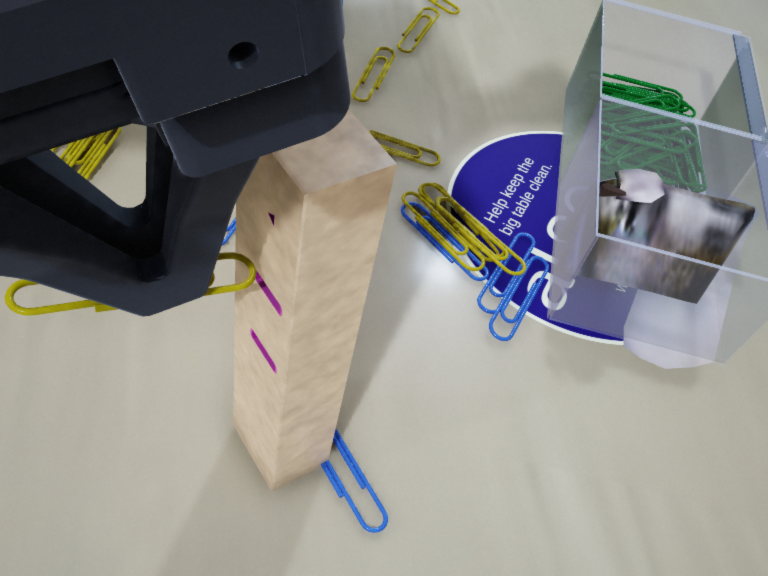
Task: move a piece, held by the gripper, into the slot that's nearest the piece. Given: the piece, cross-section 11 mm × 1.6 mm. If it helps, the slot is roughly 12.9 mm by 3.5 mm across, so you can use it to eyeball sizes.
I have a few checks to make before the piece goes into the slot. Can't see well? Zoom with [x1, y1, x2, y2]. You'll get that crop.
[150, 160, 340, 350]
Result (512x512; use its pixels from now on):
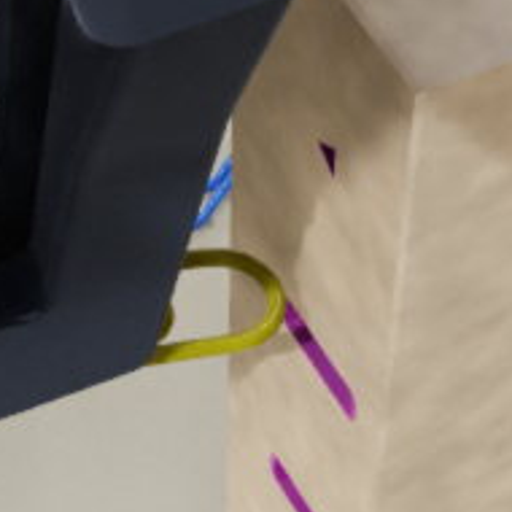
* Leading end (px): [283, 290]
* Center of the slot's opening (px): [315, 354]
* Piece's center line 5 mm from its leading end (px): [225, 299]
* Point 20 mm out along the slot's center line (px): [95, 440]
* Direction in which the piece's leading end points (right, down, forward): [0.88, -0.15, 0.45]
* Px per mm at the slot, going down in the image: 11.7
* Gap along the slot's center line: 1.9 mm
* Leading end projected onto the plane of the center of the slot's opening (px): [304, 283]
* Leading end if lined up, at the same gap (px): [295, 362]
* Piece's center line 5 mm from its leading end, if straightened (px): [228, 311]
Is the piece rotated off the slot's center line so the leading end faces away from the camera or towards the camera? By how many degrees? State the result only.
1 degree towards
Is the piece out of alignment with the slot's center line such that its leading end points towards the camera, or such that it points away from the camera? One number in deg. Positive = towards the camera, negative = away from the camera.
1
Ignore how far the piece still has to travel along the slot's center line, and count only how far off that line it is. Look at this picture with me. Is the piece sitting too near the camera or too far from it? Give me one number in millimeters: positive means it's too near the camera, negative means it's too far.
+4.0 mm
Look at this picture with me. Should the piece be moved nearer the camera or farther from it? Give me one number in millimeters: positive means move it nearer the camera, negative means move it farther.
-4.0 mm
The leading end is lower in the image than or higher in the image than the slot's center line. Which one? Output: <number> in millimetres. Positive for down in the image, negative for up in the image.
-5.9
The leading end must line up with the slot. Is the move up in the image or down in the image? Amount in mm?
5.9 mm down
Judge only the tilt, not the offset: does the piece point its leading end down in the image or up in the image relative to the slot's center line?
Down
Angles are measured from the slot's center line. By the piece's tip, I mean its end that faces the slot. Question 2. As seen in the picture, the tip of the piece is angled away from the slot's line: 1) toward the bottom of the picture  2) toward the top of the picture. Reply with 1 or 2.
1
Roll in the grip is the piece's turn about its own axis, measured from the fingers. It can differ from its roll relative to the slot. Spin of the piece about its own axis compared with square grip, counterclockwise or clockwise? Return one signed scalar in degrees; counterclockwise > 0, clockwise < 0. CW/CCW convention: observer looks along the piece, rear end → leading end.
2
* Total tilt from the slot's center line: 12 degrees
